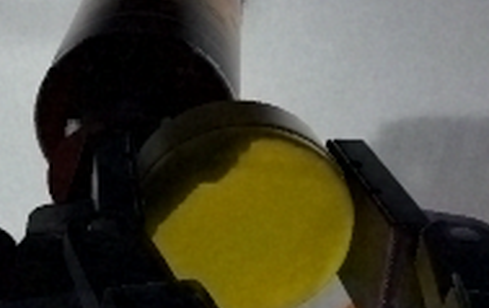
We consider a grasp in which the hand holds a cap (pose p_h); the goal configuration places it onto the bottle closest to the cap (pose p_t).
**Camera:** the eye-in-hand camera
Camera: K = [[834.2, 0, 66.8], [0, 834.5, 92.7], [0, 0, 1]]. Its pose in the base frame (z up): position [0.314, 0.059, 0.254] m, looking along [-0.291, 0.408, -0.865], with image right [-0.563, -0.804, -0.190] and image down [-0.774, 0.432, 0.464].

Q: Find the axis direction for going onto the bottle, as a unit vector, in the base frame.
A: [0.00, 0.00, -1.00]
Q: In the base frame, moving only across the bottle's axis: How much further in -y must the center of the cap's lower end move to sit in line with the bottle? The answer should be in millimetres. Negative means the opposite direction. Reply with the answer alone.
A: -24.0
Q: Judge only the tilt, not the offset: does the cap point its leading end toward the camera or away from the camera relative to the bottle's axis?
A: Away
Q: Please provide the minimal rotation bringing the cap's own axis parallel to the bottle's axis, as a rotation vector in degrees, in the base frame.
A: [-11, 3, 0]
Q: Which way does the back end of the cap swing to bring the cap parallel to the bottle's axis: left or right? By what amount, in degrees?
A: Left, 10°
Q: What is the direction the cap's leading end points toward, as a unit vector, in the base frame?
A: [0.05, 0.19, -0.98]
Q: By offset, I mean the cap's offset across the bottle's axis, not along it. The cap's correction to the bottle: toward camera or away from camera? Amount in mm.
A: Away from camera, 11.1 mm.
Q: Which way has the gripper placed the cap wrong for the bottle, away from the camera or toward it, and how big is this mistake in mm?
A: Toward the camera, 11.1 mm.
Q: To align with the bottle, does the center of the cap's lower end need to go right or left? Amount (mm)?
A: Left, 21.8 mm
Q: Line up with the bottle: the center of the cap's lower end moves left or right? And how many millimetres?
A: Left, 21.8 mm
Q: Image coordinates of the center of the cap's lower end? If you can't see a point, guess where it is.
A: [229, 193]
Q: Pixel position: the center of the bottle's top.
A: [120, 186]
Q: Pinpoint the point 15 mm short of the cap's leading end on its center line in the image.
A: [243, 237]
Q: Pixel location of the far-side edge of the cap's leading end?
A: [215, 277]
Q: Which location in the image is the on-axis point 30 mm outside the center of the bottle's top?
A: [98, 277]
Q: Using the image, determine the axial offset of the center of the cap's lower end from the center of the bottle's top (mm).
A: 12.5 mm
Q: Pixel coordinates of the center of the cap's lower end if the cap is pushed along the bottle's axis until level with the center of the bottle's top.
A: [230, 158]
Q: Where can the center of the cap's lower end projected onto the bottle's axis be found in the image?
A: [112, 220]
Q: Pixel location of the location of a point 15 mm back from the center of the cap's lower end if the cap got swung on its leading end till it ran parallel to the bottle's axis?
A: [227, 241]
